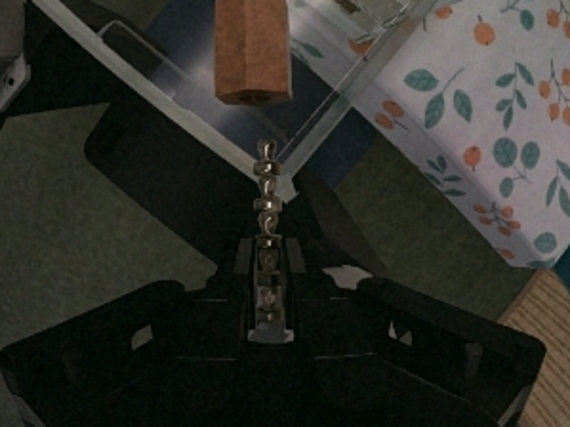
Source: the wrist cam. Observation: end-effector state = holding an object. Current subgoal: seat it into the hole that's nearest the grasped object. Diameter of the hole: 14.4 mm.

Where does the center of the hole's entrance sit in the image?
(254, 98)
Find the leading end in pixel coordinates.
(266, 140)
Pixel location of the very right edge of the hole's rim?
(270, 98)
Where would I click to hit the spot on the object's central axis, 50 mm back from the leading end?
(268, 256)
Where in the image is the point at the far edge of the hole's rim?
(255, 102)
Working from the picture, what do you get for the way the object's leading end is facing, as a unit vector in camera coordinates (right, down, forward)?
[-0.02, -0.99, 0.15]
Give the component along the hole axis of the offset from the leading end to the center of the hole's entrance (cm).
1.94 cm
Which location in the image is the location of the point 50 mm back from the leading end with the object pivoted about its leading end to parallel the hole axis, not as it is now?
(270, 255)
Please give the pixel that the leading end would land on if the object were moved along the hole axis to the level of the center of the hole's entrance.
(265, 96)
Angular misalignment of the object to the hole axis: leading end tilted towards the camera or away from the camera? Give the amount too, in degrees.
Away, 6 degrees
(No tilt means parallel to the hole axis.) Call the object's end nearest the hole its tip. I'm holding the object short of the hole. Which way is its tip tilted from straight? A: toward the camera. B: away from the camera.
B
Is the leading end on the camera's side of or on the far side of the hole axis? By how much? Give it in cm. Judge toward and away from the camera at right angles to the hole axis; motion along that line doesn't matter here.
Can't tell exactly from this view: somewhere between 1.70 cm to the camera's side and 0.00 cm. I'd look again from closer, or from another side.
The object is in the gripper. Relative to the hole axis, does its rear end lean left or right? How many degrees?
Left, 1 degree
